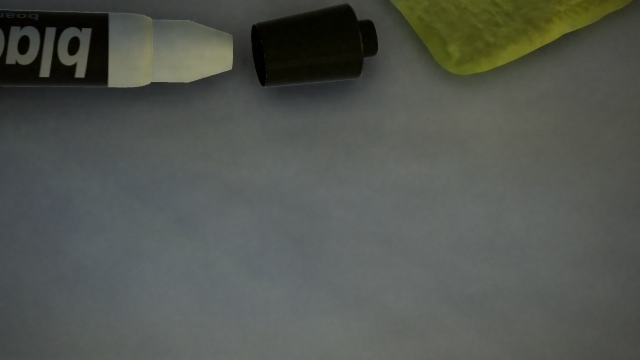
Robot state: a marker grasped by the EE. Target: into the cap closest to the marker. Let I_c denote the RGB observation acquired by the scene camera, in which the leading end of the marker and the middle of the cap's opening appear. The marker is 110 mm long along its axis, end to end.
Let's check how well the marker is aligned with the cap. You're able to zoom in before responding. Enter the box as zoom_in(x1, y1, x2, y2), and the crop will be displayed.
zoom_in(10, 0, 340, 330)
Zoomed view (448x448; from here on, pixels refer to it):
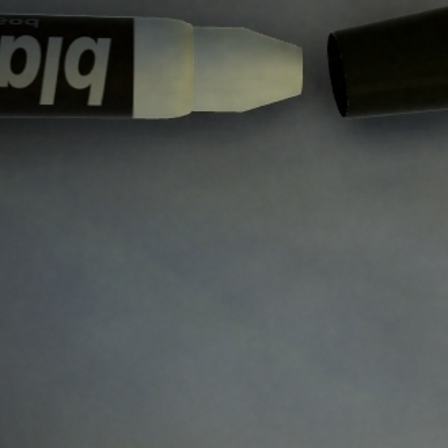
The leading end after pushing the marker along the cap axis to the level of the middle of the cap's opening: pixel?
[337, 65]
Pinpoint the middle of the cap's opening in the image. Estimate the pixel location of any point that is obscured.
[338, 75]
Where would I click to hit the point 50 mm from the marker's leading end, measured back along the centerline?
[5, 65]
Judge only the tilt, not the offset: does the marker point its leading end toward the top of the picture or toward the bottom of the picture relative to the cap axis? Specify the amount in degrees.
down, 10 degrees
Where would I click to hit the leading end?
[300, 70]
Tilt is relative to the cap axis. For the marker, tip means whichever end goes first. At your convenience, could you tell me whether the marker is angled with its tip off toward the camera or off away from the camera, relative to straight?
Toward
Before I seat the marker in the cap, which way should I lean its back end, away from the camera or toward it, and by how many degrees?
Toward the camera, by 5 degrees.
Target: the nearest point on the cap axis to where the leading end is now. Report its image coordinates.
[301, 81]
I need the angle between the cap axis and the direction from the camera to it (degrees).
80 degrees
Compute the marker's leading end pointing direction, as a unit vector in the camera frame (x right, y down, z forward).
[0.99, 0.01, 0.14]
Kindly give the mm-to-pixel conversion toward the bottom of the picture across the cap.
5.8
